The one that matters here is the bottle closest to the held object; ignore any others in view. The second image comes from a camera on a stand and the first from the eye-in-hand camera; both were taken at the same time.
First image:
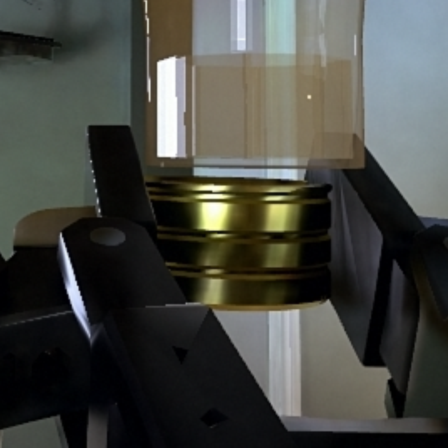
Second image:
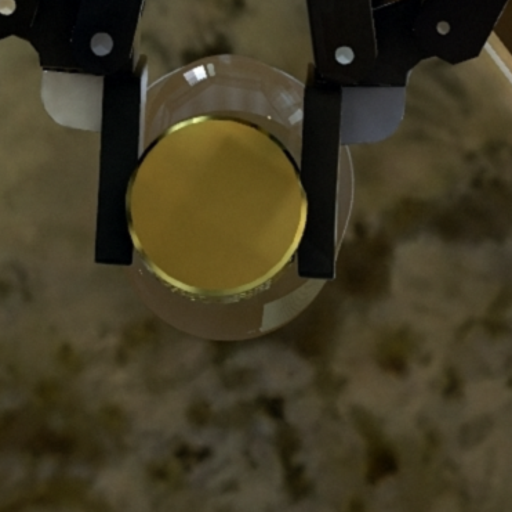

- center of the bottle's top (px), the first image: [253, 165]
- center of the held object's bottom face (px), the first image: [225, 180]
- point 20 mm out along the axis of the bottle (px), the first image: [254, 302]
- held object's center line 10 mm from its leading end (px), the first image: [224, 241]
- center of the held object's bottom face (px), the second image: [217, 215]
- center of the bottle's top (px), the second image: [227, 135]
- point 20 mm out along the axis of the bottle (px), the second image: [227, 121]
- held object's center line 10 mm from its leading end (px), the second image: [216, 209]
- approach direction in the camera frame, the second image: [0.04, 0.11, 0.99]
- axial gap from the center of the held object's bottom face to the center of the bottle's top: 2.8 mm
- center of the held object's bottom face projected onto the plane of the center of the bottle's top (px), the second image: [217, 217]
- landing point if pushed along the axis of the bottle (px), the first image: [225, 163]
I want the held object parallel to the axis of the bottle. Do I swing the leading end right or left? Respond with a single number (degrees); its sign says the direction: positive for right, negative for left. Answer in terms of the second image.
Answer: -1.0
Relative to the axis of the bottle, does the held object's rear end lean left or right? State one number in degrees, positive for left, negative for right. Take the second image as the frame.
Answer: 1.0
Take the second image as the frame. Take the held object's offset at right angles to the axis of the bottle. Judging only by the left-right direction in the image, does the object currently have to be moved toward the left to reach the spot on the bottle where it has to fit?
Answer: No
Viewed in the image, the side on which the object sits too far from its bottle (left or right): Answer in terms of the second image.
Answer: Left
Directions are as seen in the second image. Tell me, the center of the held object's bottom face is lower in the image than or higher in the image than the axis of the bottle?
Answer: lower
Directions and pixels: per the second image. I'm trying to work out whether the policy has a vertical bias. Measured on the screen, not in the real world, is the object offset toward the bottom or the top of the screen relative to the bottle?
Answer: Bottom
